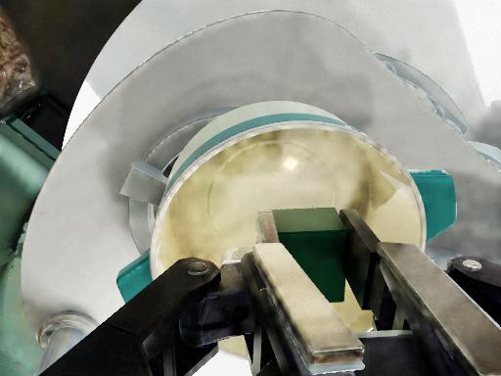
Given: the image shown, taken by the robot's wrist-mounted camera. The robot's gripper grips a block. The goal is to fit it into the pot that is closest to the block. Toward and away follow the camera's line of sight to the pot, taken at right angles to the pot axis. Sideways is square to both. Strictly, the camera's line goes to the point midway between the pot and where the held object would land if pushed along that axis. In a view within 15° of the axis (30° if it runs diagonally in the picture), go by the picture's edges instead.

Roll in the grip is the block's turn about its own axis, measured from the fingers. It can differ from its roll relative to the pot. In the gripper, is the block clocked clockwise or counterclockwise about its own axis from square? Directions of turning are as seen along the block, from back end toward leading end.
Counterclockwise
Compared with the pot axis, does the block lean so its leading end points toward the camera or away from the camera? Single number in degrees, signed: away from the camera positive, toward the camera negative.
4.3
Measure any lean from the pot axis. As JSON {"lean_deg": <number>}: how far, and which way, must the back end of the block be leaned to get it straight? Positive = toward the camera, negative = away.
{"lean_deg": -4.3}
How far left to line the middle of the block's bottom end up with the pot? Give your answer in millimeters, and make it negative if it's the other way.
5.7
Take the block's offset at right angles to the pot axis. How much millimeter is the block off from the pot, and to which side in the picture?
5.7 mm to the right
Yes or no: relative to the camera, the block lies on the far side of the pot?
No
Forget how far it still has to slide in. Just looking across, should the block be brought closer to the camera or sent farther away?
farther away
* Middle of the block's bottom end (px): [299, 242]
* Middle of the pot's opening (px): [292, 258]
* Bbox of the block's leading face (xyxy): [265, 206, 335, 275]
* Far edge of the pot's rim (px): [328, 350]
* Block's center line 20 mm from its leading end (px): [307, 266]
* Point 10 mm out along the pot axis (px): [296, 272]
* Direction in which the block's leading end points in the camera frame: [-0.05, -0.36, 0.93]
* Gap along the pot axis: 2.8 mm
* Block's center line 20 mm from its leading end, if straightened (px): [310, 268]
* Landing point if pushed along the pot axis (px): [298, 238]
